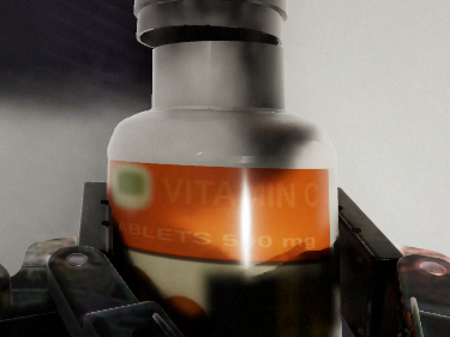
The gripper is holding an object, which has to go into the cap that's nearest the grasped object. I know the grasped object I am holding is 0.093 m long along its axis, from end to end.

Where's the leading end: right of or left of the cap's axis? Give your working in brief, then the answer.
Leading end at (217, 50), cap at (207, 41)
Gap along the axis ≈ 2.9 mm
Pushed straight in, it lands at (217, 40)
Its miss has a component of 10.4 px right
Scale that way ≈ 3.95 px/mm
Offset = 10.4 / 3.95 = 2.6 mm
Answer: right
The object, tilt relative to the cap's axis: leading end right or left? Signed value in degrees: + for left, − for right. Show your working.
Leading end at (217, 50)
50 mm back along its center line: (217, 253)
If it were straight, that would be at (208, 254)
The difference has a component of 9.6 px right
At about 4.26 px/mm, that's 9.6 / 4.26 = 2.3 mm
Its tail end leans asin(2.3 / 50) = 3° that way, so its leading end points left
Answer: 3
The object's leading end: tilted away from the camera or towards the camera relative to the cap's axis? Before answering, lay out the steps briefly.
If it were straight, the object would be seen about 78° from end-on
It's seen about 82° from end-on
Its tail end leans 82 - 78 = 4° away from the camera, so its leading end points towards the camera
Answer: towards
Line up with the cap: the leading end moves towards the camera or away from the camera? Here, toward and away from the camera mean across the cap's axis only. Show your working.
Leading end at (217, 50), cap at (207, 41)
Gap along the axis ≈ 2.9 mm
Pushed straight in, it lands at (217, 40)
Its miss has a component of 2.3 px towards the camera
Scale that way ≈ 0.85 px/mm
Offset = 2.3 / 0.85 = 2.7 mm
Answer: away
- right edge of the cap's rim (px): (278, 44)
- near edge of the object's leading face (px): (218, 40)
